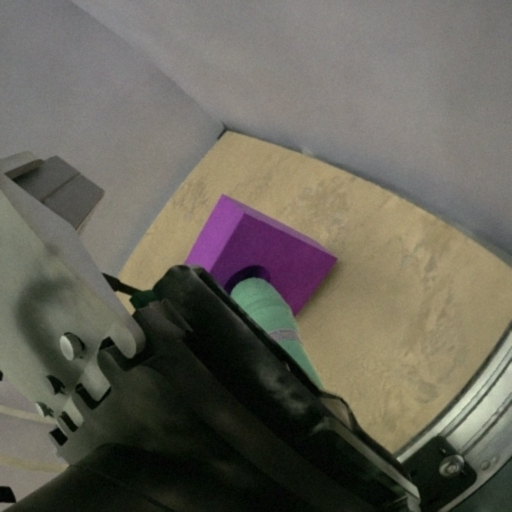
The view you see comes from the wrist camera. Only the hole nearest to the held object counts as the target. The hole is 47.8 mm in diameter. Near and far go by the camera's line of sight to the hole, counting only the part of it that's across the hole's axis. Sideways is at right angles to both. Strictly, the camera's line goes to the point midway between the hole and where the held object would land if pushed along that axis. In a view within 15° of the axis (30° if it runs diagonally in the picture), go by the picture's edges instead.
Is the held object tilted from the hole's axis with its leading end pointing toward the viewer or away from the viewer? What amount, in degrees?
away, 10°

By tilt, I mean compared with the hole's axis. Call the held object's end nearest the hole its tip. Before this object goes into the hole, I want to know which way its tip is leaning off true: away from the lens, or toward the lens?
Away from the lens

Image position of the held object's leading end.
(249, 292)

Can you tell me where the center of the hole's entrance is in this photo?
(247, 287)

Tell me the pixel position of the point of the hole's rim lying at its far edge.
(256, 300)

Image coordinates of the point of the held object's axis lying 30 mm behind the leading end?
(260, 316)

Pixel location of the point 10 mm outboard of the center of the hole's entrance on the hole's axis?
(252, 294)

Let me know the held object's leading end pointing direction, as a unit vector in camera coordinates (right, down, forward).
[-0.29, -0.51, 0.81]

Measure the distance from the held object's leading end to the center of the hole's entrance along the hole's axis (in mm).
6.2 mm

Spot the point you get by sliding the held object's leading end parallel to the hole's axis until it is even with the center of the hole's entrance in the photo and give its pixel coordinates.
(246, 288)

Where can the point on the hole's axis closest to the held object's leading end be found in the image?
(250, 292)

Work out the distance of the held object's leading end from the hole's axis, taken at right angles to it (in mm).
0.9 mm
